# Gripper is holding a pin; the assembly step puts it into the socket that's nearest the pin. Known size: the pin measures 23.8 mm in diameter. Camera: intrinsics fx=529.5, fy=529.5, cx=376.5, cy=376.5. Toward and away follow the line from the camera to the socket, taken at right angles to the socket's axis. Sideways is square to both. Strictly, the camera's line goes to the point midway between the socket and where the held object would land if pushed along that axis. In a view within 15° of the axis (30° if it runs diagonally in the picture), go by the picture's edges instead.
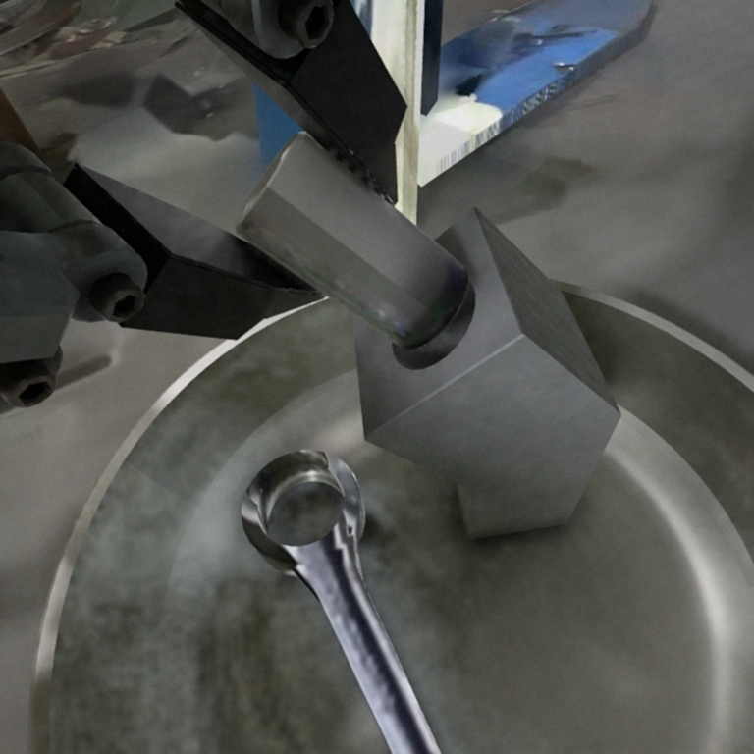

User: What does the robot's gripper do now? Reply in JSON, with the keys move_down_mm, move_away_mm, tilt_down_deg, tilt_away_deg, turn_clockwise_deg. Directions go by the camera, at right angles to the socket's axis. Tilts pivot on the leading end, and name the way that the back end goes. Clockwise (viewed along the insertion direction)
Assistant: {"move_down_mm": 2.6, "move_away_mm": 1.2, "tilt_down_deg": 1, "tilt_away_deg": -10, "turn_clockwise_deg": 0}

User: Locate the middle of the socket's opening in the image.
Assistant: (431, 320)

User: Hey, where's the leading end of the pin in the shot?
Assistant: (433, 308)

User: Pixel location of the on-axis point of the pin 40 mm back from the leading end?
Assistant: (293, 201)

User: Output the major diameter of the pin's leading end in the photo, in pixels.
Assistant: 103 px

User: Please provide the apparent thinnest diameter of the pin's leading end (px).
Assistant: 46 px

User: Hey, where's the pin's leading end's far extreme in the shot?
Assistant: (415, 296)

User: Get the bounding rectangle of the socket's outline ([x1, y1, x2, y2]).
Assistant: [391, 273, 475, 370]

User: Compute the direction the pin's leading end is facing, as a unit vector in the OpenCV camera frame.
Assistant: [0.75, 0.49, 0.44]

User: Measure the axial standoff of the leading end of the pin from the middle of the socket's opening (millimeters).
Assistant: 2.5 mm

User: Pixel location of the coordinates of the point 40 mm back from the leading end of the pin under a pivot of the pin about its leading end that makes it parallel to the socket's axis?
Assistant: (299, 209)

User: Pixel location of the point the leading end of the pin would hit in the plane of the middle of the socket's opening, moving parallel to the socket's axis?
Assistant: (440, 313)

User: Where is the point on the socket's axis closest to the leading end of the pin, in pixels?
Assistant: (424, 315)
